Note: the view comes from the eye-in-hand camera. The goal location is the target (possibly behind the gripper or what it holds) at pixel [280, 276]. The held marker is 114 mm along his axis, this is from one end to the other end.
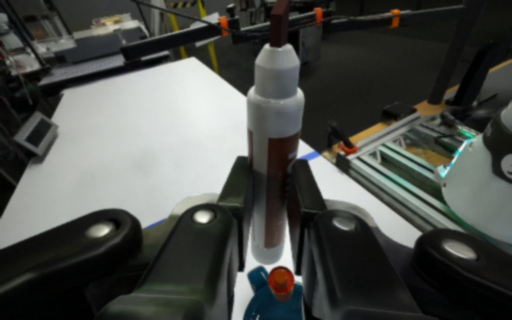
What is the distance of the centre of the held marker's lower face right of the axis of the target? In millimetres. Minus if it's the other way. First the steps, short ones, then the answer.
Leading end at (267, 249), target at (280, 276)
Gap along the axis ≈ 41.4 mm
Pushed straight on, it lands at (273, 279)
Its miss has a component of 7.8 px left
Scale that way ≈ 1.47 px/mm
Offset = 7.8 / 1.47 = 5.3 mm
So: -5.3

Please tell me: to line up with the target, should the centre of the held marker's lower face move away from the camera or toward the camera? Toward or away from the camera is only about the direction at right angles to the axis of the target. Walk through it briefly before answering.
Leading end at (267, 249), target at (280, 276)
Gap along the axis ≈ 41.4 mm
Pushed straight on, it lands at (273, 279)
Its miss has a component of 2.3 px toward the camera
Scale that way ≈ 1.55 px/mm
Offset = 2.3 / 1.55 = 1.5 mm
So: away

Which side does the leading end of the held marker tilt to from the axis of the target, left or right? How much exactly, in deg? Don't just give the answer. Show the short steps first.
Leading end at (267, 249)
50 mm back along its center line: (270, 188)
If it were straight, that would be at (255, 188)
The difference has a component of 15.0 px right
At about 2.41 px/mm, that's 15.0 / 2.41 = 6.2 mm
Its top leans asin(6.2 / 50) = 7° that way, so its leading end points left
So: 7 degrees left
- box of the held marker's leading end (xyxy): [250, 234, 283, 265]
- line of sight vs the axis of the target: 22 degrees
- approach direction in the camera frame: [0.13, 0.76, 0.64]
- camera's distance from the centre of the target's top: 17.2 cm
